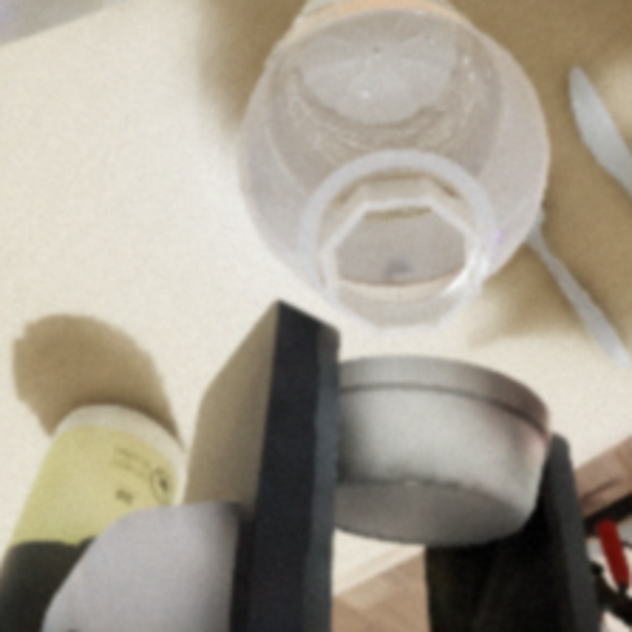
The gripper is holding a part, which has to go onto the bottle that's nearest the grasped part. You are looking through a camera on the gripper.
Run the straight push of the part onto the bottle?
No. Tilt the part's rear end 11° right and 22° toward the camera, pivoting on its leading end. Shift the part 3.7 mm toward the camera. Then slide it straight on.
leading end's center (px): [418, 421]
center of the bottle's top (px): [403, 271]
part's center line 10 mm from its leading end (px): [409, 504]
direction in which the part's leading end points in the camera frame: [0.11, -0.86, 0.49]
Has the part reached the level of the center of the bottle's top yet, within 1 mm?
no
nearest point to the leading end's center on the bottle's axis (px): [418, 396]
